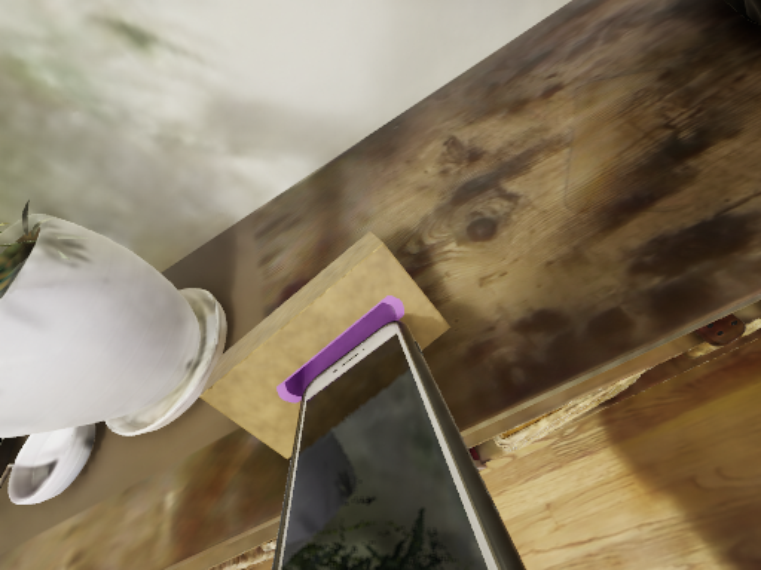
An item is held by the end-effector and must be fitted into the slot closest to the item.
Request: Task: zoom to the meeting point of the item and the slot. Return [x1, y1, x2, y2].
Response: [170, 150, 590, 570]
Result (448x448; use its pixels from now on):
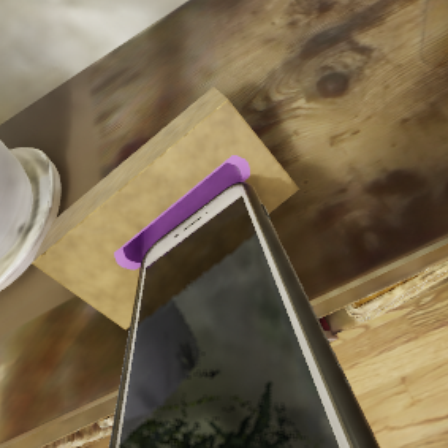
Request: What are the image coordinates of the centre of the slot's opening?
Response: [182, 214]
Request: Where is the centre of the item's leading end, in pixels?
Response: [196, 217]
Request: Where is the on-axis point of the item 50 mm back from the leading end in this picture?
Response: [202, 281]
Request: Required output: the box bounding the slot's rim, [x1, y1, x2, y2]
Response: [123, 163, 241, 262]
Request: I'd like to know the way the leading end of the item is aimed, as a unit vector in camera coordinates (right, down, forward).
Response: [-0.12, -0.30, 0.94]
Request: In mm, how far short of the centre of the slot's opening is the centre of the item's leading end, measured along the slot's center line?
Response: 1.9 mm
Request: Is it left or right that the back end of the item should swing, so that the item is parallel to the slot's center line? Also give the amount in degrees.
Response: Right, 4 deg
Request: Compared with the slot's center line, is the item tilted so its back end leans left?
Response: Yes
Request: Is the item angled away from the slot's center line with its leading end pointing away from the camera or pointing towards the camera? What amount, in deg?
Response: Away, 1 deg
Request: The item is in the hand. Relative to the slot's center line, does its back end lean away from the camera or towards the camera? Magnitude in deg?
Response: Towards, 1 deg
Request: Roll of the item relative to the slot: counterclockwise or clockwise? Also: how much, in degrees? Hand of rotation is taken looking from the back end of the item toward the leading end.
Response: Clockwise, 1 deg
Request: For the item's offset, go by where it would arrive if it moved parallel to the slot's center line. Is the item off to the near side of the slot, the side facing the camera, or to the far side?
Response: far
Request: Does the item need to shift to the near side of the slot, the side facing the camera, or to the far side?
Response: near
